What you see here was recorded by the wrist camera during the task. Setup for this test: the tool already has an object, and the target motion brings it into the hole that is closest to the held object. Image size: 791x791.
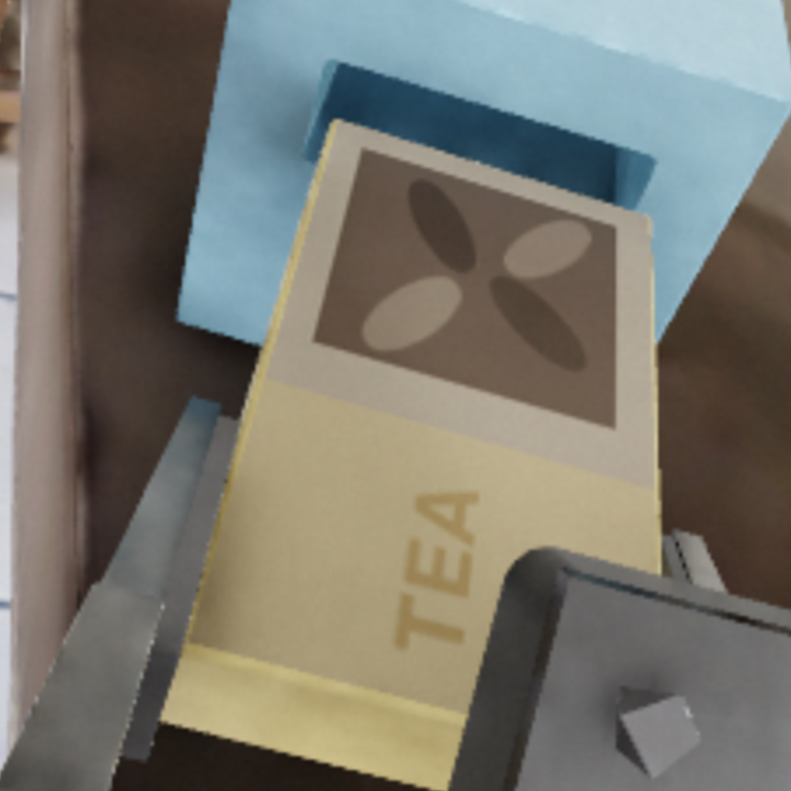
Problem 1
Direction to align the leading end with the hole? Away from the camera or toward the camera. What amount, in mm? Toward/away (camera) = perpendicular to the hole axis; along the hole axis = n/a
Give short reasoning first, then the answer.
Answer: Leading end at (476, 206), hole at (475, 158)
Gap along the axis ≈ 7.7 mm
Pushed straight in, it lands at (482, 178)
Its miss has a component of 17.8 px away from the camera
Scale that way ≈ 4.31 px/mm
Offset = 17.8 / 4.31 = 4.1 mm
=> Toward, 4.1 mm
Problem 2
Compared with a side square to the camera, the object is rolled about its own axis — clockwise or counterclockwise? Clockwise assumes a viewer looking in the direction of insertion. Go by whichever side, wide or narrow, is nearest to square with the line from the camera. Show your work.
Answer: Across its leading end, its midline runs from (319, 157) to (629, 253)
Square to the camera, that would run from (315, 183) to (640, 228)
So it's rolled about 13° clockwise
=> Clockwise
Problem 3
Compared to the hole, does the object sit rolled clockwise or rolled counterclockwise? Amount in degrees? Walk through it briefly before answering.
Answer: Across its leading end, its midline runs from (319, 157) to (629, 253)
Matched to the hole, that would run from (317, 163) to (632, 247)
So it's rolled about 3° clockwise
=> Clockwise, 3°
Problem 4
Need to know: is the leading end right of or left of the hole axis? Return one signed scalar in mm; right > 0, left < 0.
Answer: 1.8
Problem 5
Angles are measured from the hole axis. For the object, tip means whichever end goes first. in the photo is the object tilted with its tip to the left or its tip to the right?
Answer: left
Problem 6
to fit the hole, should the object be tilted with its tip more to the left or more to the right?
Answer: right
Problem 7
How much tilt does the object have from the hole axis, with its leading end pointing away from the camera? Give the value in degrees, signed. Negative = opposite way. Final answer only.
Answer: -3
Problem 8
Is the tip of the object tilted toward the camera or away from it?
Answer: toward
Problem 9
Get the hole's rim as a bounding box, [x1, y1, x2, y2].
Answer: [301, 57, 661, 252]
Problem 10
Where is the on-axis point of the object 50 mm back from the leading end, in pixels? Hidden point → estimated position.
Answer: (443, 451)
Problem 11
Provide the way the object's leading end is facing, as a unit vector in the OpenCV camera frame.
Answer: [0.12, -0.65, 0.75]
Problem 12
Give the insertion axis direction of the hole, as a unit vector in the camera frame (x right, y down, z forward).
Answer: [0.15, -0.60, 0.79]
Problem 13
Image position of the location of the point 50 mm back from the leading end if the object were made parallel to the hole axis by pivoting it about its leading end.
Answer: (433, 438)
